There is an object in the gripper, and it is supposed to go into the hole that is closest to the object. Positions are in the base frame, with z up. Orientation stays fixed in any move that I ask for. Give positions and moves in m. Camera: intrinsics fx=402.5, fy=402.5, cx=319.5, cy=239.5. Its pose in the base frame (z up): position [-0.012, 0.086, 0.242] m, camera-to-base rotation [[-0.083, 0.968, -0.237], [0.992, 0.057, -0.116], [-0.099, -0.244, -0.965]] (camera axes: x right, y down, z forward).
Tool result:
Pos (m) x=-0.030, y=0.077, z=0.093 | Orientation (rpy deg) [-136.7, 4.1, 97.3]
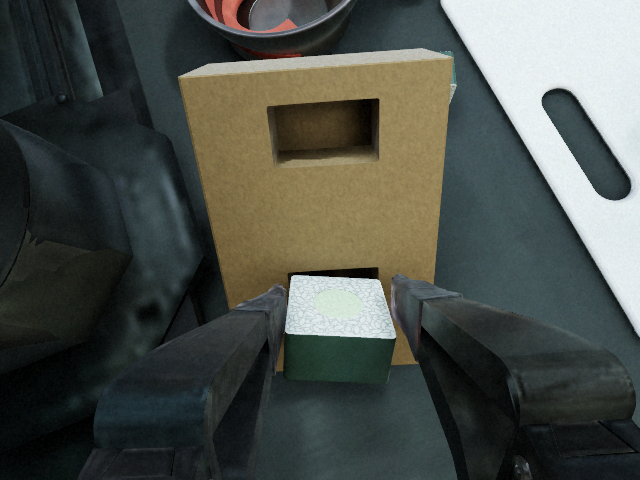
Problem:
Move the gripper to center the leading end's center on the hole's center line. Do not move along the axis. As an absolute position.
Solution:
x=-0.031, y=0.077, z=0.094
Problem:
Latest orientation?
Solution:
[-136.7, 4.1, 97.3]
